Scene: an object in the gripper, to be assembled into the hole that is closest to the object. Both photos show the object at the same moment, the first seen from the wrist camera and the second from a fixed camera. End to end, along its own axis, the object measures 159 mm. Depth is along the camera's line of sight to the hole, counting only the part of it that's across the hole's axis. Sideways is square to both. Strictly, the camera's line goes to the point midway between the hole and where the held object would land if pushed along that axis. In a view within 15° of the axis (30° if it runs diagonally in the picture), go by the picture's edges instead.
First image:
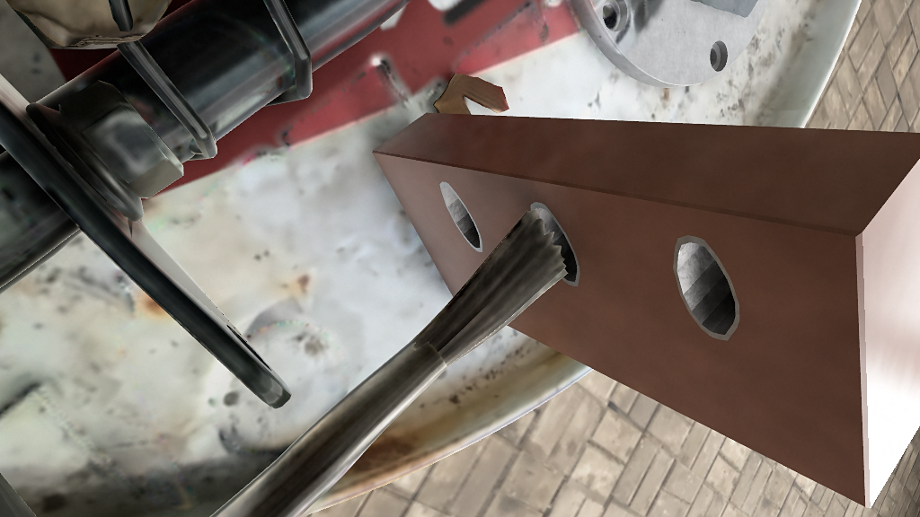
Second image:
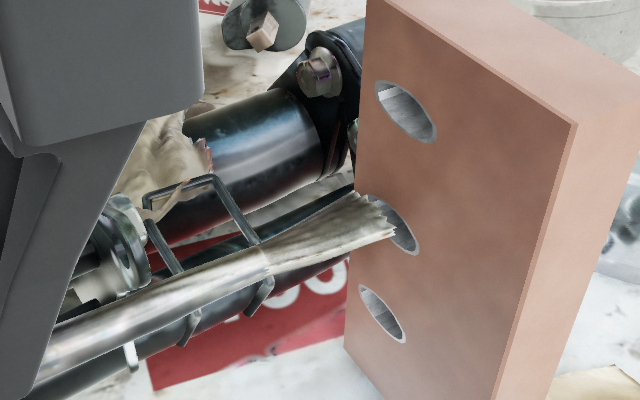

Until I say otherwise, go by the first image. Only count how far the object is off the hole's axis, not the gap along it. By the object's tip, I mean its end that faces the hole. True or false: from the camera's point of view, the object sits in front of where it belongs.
True

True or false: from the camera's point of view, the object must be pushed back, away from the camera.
True

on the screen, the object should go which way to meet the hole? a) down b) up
a

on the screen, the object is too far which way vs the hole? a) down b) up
b
